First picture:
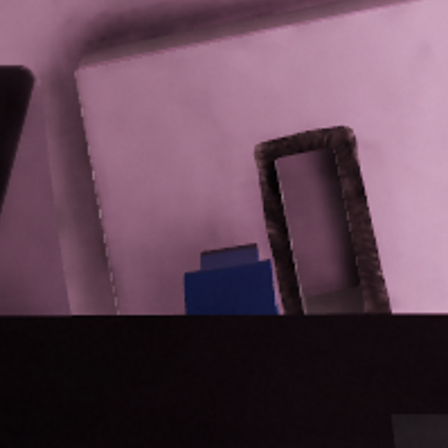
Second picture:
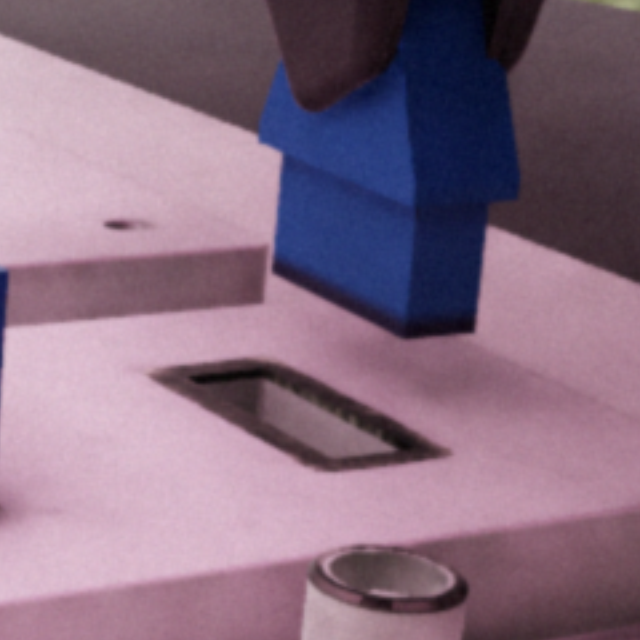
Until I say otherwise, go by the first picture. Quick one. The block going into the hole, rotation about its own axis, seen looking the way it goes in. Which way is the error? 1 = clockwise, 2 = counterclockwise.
1

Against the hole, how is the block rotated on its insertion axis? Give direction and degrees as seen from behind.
Clockwise 2.4°

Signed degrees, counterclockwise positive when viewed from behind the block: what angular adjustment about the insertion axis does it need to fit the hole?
+2.4

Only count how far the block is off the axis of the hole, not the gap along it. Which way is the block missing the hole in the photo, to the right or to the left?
It's missing it to the left.

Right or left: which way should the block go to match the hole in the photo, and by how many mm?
Right, 10.0 mm

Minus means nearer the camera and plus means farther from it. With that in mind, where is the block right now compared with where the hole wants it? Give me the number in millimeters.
+7.7 mm

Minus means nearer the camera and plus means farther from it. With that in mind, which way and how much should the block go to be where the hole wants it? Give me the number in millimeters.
-7.7 mm

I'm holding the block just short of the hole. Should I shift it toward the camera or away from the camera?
I should shift it toward the camera.
